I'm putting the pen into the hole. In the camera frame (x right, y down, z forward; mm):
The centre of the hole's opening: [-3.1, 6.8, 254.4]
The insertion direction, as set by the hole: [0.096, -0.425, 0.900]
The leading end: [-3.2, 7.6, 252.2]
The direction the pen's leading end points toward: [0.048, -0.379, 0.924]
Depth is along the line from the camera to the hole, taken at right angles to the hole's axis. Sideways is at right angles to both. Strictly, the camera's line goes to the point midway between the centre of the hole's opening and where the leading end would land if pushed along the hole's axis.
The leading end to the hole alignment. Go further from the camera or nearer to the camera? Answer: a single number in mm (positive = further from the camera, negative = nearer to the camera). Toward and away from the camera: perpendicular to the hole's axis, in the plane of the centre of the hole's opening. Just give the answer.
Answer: 0

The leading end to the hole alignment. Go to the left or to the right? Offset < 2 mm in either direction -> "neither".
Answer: neither

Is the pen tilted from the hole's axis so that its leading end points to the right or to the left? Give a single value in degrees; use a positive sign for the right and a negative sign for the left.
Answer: -2

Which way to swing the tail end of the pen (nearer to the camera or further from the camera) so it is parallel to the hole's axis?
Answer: further
